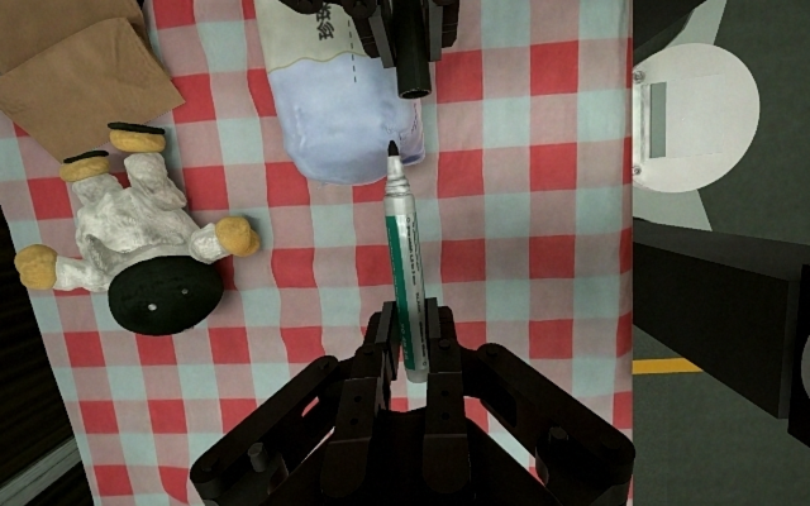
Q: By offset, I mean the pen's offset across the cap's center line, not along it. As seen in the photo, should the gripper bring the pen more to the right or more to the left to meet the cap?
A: It should bring it more to the right.
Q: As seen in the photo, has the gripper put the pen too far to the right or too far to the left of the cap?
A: It has put it too far to the left.
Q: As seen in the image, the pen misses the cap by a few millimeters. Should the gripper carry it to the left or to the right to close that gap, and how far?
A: To the right, 13.4 mm
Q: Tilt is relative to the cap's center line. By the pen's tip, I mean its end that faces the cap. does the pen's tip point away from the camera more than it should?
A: no
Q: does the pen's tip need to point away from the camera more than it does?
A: yes
